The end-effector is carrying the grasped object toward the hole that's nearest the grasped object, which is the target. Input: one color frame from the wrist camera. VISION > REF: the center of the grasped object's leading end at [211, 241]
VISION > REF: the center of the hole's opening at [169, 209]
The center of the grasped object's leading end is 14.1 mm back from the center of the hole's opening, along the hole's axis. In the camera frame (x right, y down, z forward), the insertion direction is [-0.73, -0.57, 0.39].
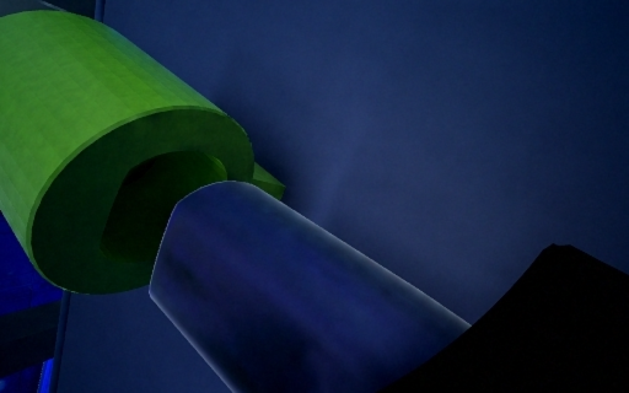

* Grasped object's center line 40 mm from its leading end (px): [347, 355]
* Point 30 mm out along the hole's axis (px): [247, 291]
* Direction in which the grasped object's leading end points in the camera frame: [-0.76, -0.44, 0.47]
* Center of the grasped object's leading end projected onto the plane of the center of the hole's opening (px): [178, 206]

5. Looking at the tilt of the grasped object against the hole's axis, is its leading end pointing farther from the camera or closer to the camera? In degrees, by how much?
Farther, 7.7 degrees

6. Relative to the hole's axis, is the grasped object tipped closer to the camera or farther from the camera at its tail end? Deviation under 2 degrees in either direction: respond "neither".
Closer

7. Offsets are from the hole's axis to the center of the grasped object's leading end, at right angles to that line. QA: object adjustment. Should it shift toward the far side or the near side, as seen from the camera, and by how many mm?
Near side, 1.4 mm

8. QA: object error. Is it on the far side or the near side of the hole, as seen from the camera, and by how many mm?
Far side, 1.4 mm

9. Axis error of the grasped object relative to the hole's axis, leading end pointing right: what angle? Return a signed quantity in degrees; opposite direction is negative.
-4.4

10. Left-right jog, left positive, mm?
2.0 mm
